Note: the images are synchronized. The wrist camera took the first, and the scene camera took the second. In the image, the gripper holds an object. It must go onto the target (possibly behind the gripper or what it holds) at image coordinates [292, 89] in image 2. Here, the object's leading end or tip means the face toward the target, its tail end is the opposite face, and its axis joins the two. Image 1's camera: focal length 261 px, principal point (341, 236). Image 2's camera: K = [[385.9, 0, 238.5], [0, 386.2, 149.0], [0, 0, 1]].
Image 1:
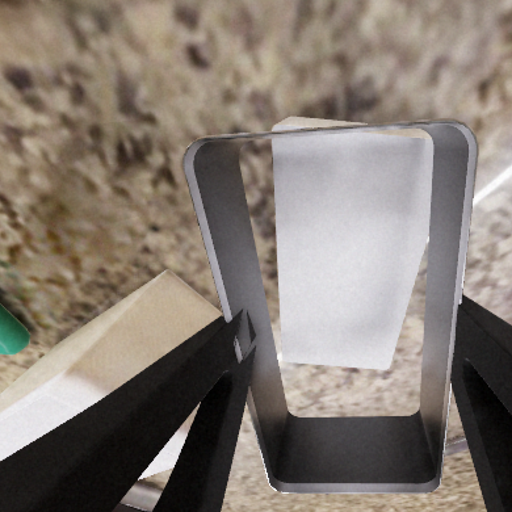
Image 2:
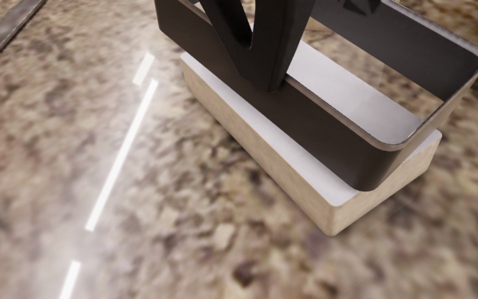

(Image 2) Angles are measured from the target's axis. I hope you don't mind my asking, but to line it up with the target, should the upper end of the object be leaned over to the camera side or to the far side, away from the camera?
Far side
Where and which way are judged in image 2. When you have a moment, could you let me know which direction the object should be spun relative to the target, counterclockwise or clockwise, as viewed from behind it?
Clockwise
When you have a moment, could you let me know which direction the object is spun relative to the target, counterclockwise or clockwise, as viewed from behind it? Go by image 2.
Counterclockwise
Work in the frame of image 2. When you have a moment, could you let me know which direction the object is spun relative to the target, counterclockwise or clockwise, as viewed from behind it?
Counterclockwise
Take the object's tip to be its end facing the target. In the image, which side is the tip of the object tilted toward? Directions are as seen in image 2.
Left
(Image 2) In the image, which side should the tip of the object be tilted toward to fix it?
Right
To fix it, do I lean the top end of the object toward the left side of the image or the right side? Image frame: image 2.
Left side
